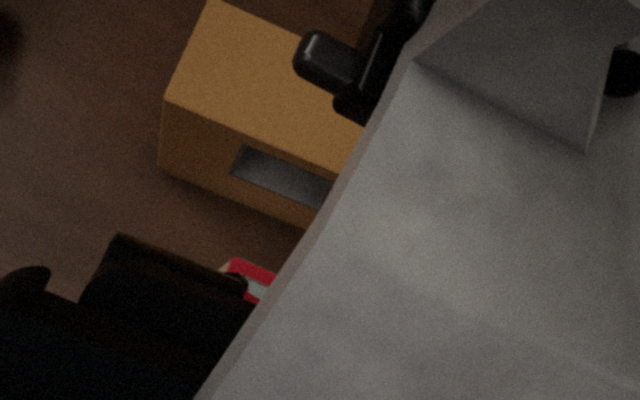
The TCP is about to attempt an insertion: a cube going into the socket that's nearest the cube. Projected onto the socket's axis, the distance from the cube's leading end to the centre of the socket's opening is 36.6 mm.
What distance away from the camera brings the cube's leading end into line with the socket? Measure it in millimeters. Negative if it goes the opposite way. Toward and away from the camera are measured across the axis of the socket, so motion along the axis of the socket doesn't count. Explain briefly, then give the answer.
Leading end at [267, 288], socket at [285, 180]
Gap along the axis ≈ 36.6 mm
Pushed straight in, it lands at [311, 169]
Its miss has a component of 20.0 px closer to the camera
Scale that way ≈ 1.04 px/mm
Offset = 20.0 / 1.04 = 19.2 mm
Answer: 19.2
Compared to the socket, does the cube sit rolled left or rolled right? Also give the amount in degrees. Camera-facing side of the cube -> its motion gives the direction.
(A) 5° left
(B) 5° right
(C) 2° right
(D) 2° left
B
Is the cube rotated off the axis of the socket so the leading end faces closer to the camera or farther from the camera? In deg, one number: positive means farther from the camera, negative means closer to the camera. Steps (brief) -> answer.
If it were straight, the cube would be seen about 82° from end-on
It's seen about 74° from end-on
Its tail end leans 82 - 74 = 8° closer to the camera, so its leading end points farther from the camera
Answer: 8
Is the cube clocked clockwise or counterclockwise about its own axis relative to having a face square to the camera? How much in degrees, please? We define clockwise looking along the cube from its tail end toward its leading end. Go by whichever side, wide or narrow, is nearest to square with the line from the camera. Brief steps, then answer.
Across its leading end, its midline runs from [218, 266] to [315, 309]
Square to the camera, that would run from [216, 269] to [318, 307]
So it's rolled about 13° clockwise
Answer: 13° clockwise
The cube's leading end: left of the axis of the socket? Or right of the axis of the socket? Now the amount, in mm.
6.1 mm right
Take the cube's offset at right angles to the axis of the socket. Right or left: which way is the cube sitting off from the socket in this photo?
right
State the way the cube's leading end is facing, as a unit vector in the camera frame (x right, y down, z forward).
[0.31, -0.86, 0.42]
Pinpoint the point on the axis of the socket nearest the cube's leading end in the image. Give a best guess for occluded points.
[244, 289]
